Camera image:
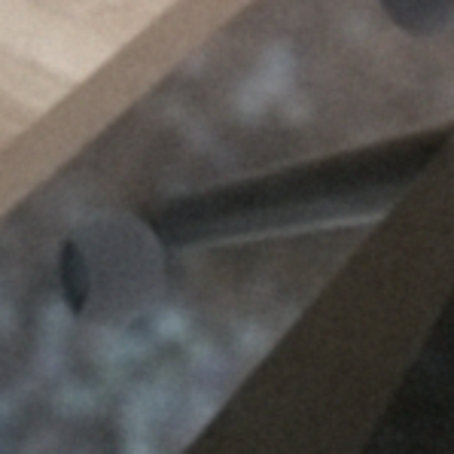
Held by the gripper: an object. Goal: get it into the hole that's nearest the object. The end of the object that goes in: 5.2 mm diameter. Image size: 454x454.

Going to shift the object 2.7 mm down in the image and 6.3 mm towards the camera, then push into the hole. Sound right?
Yes. It's already straight, so go ahead.
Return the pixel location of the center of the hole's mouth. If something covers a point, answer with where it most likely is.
(111, 268)
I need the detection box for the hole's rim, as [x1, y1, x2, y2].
[55, 209, 165, 327]
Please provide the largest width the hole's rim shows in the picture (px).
119
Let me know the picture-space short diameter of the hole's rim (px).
110
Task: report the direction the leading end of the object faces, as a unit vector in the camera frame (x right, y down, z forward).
[-0.39, 0.21, 0.90]
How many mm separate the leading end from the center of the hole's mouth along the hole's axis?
1.0 mm
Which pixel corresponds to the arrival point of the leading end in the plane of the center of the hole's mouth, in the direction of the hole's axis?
(172, 223)
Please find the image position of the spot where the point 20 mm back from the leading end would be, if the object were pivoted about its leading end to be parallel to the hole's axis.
(266, 202)
